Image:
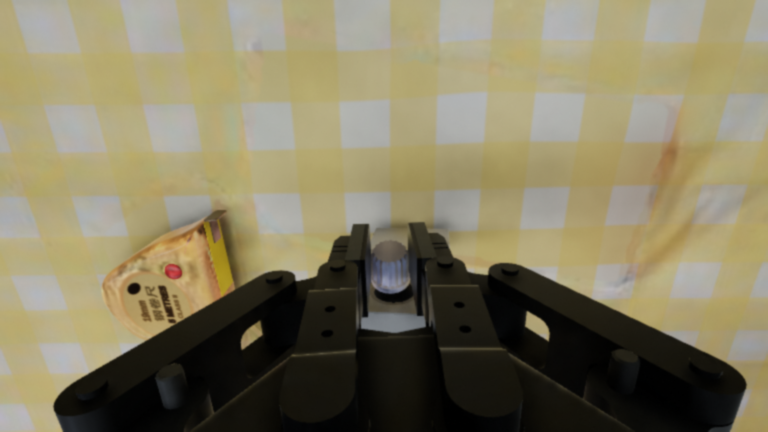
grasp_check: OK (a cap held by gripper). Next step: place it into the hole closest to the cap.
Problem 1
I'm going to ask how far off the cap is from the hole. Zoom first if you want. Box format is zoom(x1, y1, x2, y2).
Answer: zoom(350, 210, 450, 310)
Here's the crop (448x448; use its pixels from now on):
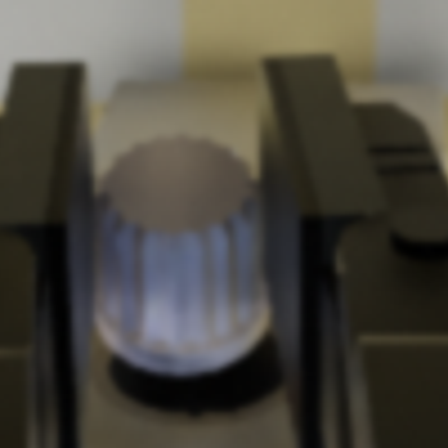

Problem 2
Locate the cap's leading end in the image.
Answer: (182, 307)

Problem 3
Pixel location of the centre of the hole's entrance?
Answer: (199, 364)

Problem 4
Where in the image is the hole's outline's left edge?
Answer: (108, 367)

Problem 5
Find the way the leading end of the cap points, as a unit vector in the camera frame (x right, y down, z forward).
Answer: [0.03, 0.80, 0.60]

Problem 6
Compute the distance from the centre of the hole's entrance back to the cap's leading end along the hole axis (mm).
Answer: 6.5 mm

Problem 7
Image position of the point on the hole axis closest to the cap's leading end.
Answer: (197, 306)

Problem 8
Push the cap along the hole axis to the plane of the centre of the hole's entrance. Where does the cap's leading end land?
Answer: (184, 365)

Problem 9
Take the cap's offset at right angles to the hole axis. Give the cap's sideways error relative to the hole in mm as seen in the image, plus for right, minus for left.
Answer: -1.5 mm

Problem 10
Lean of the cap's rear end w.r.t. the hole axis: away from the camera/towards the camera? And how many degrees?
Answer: towards, 17 degrees
